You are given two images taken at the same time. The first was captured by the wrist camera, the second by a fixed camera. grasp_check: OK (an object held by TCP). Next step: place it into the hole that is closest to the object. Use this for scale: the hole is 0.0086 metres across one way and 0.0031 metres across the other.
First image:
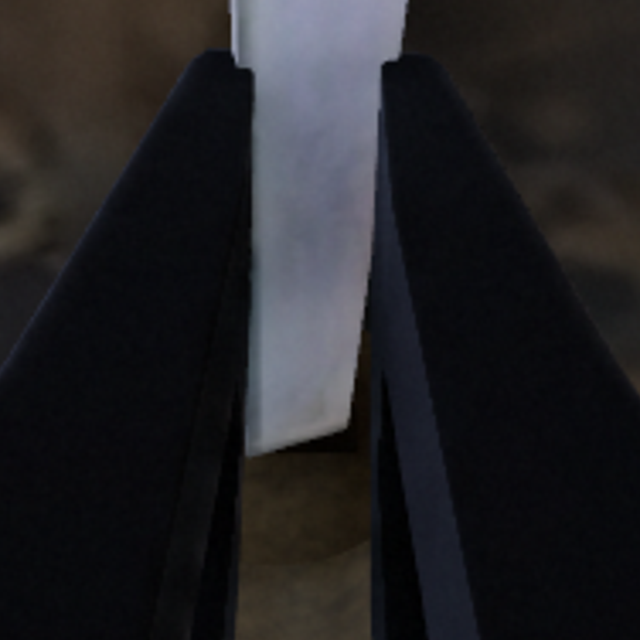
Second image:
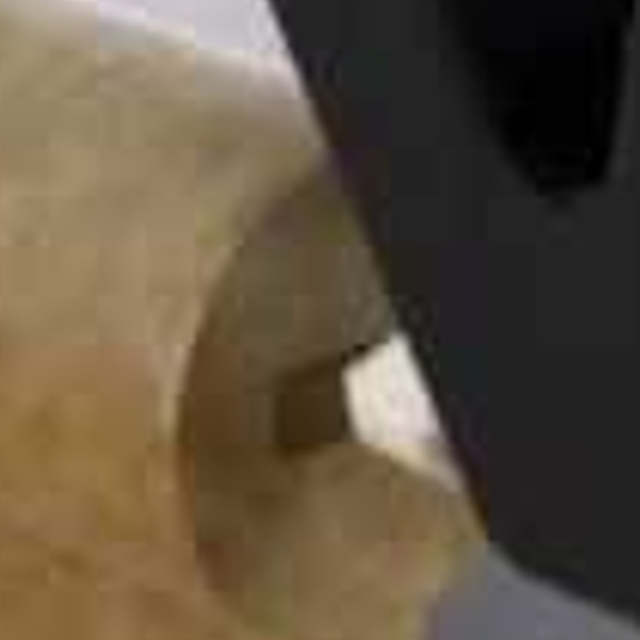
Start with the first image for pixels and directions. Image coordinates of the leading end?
[292, 432]
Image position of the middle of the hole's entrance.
[285, 429]
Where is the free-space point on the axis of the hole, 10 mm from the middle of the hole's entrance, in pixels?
[281, 299]
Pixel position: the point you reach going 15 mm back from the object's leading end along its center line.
[303, 236]
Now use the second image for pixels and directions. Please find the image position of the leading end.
[395, 358]
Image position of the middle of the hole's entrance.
[372, 387]
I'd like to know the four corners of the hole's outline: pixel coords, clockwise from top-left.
[272, 374], [470, 309], [470, 399], [272, 465]
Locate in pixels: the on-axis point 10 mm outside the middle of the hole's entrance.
[582, 472]
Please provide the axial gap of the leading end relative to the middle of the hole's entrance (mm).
1.7
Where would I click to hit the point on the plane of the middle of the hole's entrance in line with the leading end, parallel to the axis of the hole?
[359, 343]
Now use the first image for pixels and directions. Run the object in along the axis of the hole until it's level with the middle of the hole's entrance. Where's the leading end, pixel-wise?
[293, 454]
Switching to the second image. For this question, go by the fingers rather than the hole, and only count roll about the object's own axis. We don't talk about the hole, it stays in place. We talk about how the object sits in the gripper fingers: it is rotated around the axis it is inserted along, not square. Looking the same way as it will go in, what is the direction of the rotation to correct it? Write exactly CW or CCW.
CW
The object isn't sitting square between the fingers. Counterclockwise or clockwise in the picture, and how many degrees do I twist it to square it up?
Clockwise, 11°
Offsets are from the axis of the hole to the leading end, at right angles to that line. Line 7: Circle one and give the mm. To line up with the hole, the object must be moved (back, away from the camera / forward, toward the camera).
Back, away from the camera, 1.3 mm
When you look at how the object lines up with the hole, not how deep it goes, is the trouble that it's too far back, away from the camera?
No
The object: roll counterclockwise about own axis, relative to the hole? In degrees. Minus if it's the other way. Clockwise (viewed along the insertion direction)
12
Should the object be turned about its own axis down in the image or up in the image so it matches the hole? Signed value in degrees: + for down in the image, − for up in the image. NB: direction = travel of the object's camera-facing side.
-12
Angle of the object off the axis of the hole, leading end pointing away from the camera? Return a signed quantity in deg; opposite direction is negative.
4
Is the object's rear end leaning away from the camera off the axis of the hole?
No
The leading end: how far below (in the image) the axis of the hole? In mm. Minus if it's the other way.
-1.1
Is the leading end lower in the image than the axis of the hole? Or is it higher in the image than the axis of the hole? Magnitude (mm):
1.1 mm higher
